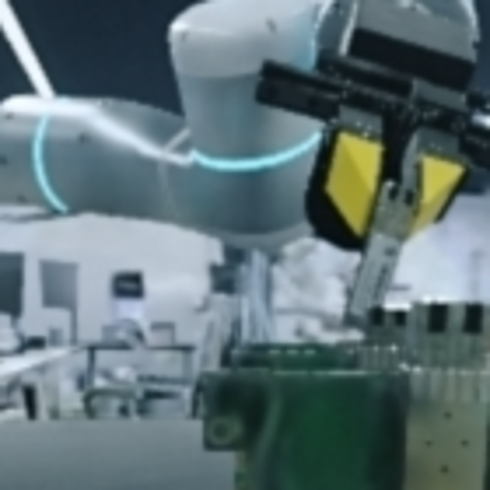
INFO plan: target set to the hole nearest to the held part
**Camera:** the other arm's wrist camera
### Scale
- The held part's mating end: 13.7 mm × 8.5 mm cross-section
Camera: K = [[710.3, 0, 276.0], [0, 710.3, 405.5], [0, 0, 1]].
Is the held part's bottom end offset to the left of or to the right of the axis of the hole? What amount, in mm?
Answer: left, 0.5 mm
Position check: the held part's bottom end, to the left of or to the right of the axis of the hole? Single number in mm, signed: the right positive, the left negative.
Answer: -0.5
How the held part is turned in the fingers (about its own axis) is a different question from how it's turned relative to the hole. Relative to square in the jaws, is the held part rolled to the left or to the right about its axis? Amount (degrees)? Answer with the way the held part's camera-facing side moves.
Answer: Can't tell exactly from this view: somewhere between 38° left and 10° right. A closer look or another angle would help.
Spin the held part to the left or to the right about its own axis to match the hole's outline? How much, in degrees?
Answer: Unclear from this view: somewhere between 32° left and 16° right. I'd look again from closer, or from another side.
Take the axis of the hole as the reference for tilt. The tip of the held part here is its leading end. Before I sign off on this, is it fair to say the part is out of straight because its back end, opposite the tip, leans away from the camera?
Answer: No
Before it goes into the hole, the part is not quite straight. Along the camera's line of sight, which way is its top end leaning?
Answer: Toward the camera
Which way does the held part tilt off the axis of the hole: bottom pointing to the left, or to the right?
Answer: left
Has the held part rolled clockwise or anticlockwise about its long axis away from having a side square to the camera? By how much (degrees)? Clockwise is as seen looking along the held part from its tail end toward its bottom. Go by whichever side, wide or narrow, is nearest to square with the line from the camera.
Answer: Hard to tell from this view: somewhere between 9° clockwise and 38° anticlockwise. I'd look again from closer, or from another side.
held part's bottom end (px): [356, 328]
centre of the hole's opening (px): [357, 339]
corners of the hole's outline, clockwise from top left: [338, 338], [373, 339], [376, 340], [340, 339]
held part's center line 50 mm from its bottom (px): [396, 204]
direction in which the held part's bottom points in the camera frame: [-0.27, 0.90, 0.35]
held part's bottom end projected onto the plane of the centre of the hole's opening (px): [355, 339]
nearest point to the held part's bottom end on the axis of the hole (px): [357, 328]
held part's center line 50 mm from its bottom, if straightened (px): [360, 200]
